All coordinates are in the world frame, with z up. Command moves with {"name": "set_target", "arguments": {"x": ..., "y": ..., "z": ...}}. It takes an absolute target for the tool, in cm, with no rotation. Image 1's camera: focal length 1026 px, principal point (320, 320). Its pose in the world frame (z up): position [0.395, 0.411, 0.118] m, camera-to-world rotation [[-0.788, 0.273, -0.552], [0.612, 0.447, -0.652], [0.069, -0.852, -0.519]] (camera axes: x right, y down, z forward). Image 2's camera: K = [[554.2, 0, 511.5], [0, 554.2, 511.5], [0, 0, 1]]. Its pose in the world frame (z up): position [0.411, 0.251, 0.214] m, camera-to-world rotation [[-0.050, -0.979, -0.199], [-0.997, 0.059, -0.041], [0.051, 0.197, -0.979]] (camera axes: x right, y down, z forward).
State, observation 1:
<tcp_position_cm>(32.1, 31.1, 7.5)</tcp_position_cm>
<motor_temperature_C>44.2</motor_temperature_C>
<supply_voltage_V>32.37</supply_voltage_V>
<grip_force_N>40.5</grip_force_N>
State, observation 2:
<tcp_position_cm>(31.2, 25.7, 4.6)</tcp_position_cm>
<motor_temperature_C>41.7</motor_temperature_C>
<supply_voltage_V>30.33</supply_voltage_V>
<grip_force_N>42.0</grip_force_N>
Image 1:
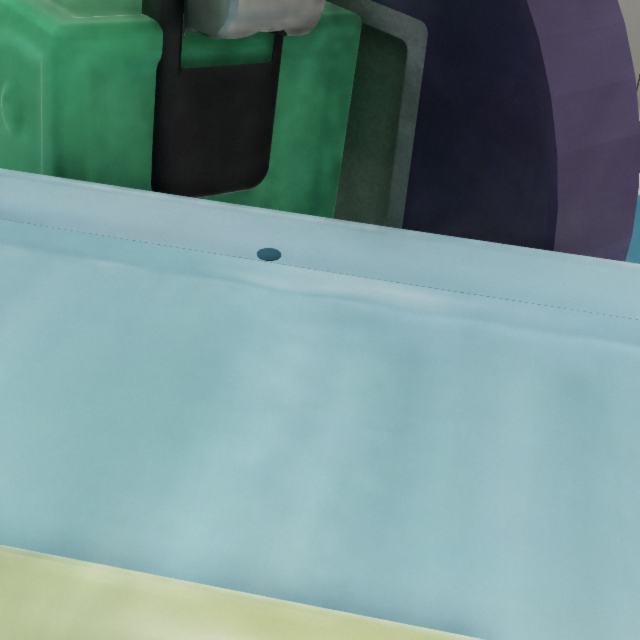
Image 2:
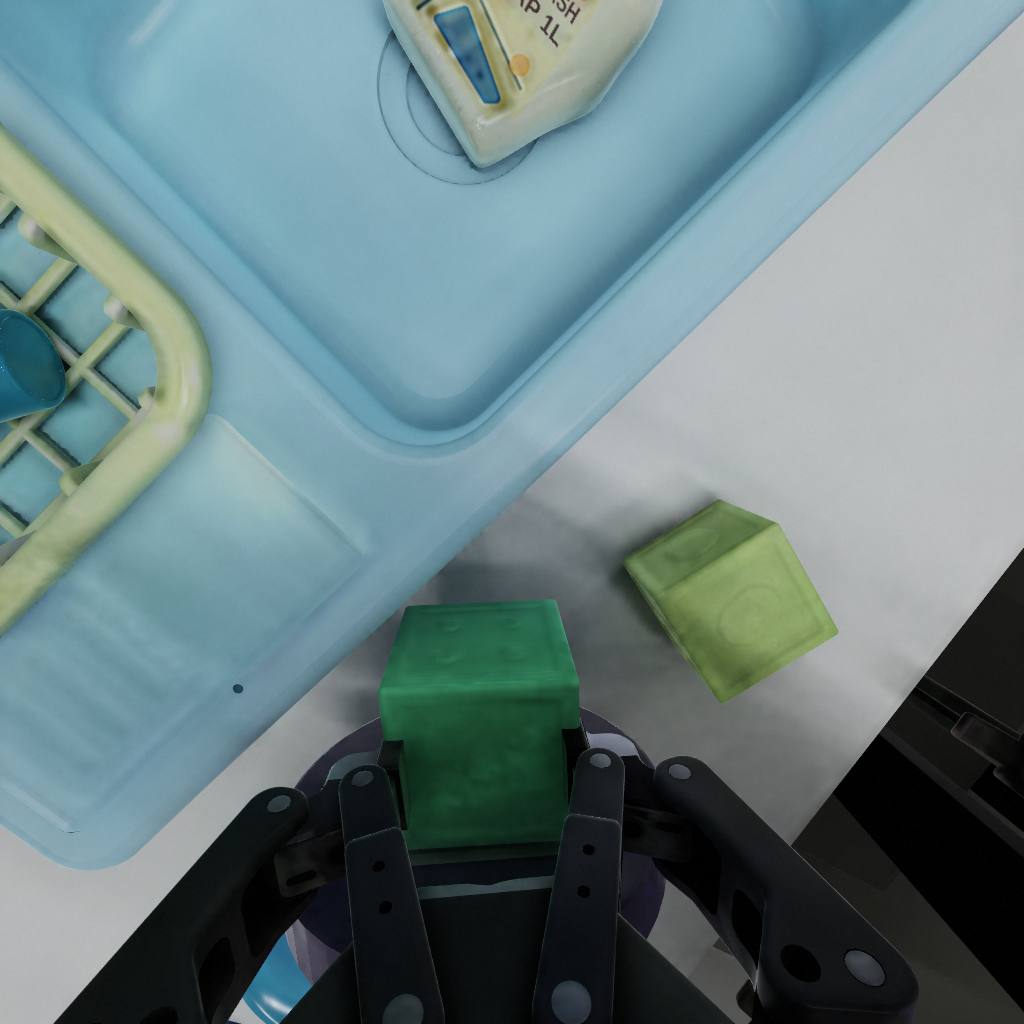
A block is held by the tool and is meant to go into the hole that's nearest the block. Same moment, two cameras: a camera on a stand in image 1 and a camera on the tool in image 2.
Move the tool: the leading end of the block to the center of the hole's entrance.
{"name": "set_target", "arguments": {"x": 30.7, "y": 26.3, "z": 4.2}}

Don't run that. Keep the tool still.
{"name": "set_target", "arguments": {"x": 31.2, "y": 25.7, "z": 4.6}}
